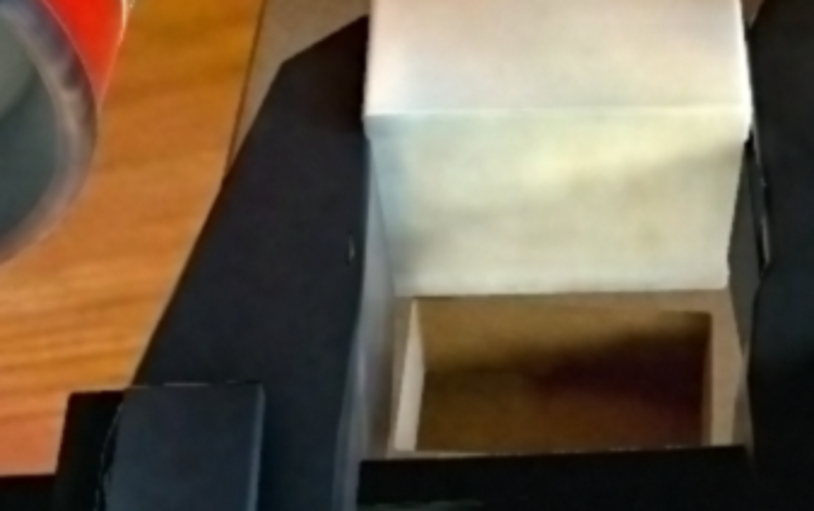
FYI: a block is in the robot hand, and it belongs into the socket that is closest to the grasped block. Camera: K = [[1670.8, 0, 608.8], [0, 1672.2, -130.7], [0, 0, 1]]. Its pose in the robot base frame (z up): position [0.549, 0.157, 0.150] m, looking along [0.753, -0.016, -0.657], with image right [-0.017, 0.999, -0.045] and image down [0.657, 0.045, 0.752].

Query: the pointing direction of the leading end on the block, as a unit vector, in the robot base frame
[1.00, 0.00, 0.02]

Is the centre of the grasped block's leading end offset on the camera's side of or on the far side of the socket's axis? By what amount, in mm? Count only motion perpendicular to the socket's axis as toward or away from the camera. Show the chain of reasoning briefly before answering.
Leading end at (558, 219), socket at (557, 378)
Gap along the axis ≈ 22.5 mm
Pushed straight in, it lands at (559, 327)
Its miss has a component of 51.0 px away from the camera
Scale that way ≈ 9.15 px/mm
Offset = 51.0 / 9.15 = 5.6 mm
Answer: far side, 5.6 mm

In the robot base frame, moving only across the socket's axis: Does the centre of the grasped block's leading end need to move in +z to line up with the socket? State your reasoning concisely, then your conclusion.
Move right ≈ -0.3 mm, along [0.00, 1.00, -0.08]
Move away from the camera ≈ -5.6 mm, along [0.00, -0.08, -1.00]
z: -0.3 × -0.08 + -5.6 × -1.0 = 5.6 mm
Answer: yes

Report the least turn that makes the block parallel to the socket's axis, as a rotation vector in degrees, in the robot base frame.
[0, 1, 0]

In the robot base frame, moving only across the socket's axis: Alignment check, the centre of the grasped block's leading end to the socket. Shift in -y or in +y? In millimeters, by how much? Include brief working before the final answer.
Move right ≈ -0.3 mm, along [0.00, 1.00, -0.08]
Move away from the camera ≈ -5.6 mm, along [0.00, -0.08, -1.00]
y: -0.3 × 1.0 + -5.6 × -0.08 = 0.1 mm
Answer: +y, 0.1 mm

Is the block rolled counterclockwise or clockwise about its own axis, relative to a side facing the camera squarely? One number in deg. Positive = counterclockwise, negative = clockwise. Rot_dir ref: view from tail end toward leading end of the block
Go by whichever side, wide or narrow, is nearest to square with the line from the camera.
0

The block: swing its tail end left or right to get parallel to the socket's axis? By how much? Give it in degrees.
0 degrees

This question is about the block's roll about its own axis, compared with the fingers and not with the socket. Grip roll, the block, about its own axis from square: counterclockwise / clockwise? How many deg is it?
clockwise, 1 degree

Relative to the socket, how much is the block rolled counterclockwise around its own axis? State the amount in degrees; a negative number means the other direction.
5

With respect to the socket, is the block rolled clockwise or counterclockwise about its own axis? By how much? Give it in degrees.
counterclockwise, 5 degrees

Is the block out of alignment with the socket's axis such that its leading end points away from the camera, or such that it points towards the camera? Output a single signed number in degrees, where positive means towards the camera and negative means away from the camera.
1

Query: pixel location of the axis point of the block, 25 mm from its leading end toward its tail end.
(556, 64)

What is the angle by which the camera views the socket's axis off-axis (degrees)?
24 degrees

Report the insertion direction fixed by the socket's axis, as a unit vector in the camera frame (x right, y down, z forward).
[-0.02, 0.66, 0.75]

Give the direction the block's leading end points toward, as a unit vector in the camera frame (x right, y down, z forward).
[-0.02, 0.67, 0.74]

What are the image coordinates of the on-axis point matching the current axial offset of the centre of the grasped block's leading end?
(556, 274)

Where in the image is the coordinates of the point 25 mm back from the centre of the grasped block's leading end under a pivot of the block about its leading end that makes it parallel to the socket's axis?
(556, 69)
